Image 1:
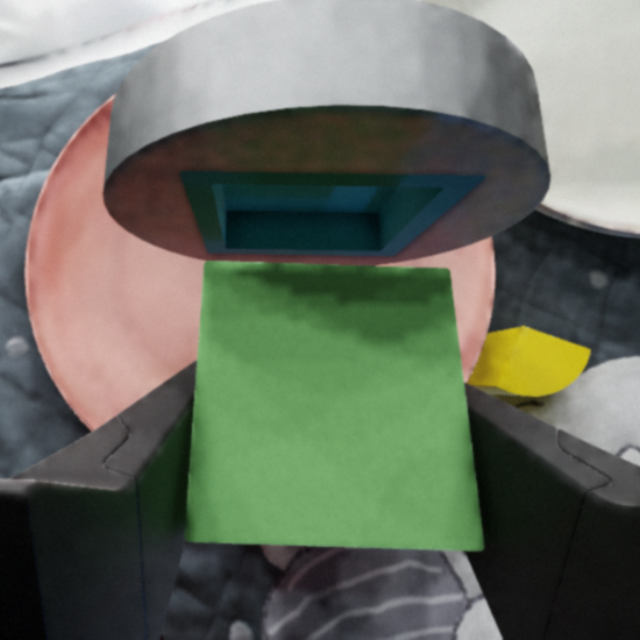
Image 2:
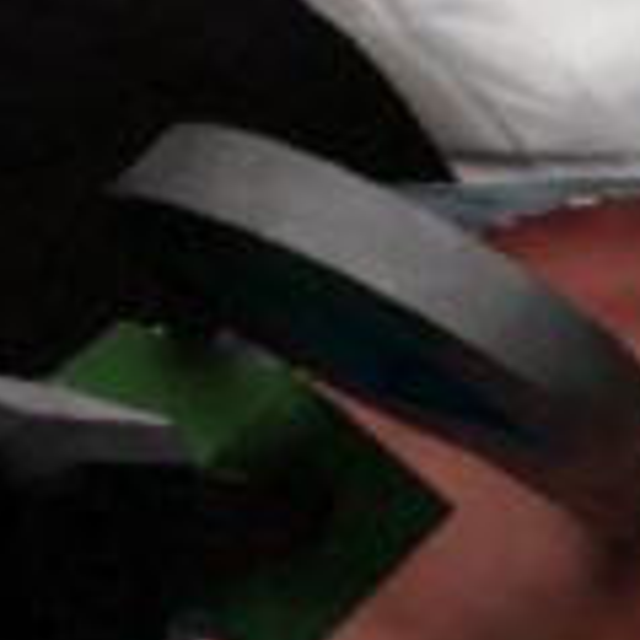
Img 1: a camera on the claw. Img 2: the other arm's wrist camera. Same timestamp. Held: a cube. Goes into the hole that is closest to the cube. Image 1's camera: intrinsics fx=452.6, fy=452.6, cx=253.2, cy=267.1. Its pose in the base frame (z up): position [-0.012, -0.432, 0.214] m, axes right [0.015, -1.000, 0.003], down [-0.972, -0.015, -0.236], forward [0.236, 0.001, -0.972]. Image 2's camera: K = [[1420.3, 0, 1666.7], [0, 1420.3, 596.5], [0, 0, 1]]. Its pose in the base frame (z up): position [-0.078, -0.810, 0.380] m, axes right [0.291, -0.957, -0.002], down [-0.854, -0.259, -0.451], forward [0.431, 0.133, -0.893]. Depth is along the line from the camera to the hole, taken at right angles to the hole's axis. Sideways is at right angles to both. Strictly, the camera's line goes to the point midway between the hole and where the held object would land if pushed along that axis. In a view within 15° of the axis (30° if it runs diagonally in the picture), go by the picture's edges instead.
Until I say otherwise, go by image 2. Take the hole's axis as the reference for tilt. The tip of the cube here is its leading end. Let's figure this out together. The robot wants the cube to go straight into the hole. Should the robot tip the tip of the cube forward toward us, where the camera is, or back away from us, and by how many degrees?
Forward toward us, 3.1 degrees.
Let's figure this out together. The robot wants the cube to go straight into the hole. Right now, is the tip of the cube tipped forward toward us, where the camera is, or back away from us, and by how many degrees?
Back away from us, 3.1 degrees.
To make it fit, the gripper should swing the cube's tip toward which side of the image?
Left
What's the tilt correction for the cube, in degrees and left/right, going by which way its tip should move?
5.3° left
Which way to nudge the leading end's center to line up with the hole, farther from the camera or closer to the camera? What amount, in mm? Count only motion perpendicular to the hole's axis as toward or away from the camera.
1.5 mm farther
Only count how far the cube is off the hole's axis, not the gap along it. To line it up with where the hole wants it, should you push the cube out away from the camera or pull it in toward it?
Push out
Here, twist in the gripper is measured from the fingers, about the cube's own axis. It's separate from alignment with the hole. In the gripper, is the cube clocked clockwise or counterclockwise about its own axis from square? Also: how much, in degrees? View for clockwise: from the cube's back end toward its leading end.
0.6 degrees clockwise
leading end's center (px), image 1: (311, 297)
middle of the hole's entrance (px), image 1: (313, 224)
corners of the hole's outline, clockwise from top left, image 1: (211, 184), (444, 187), (380, 250), (225, 248)
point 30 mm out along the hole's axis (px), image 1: (314, 335)
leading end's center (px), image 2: (299, 418)
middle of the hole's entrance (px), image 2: (378, 360)
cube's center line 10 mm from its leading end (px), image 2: (264, 449)
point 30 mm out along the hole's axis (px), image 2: (291, 460)
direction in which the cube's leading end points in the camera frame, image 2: [0.30, -0.80, 0.52]
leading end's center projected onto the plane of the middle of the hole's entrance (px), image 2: (360, 349)
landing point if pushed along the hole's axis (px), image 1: (310, 218)
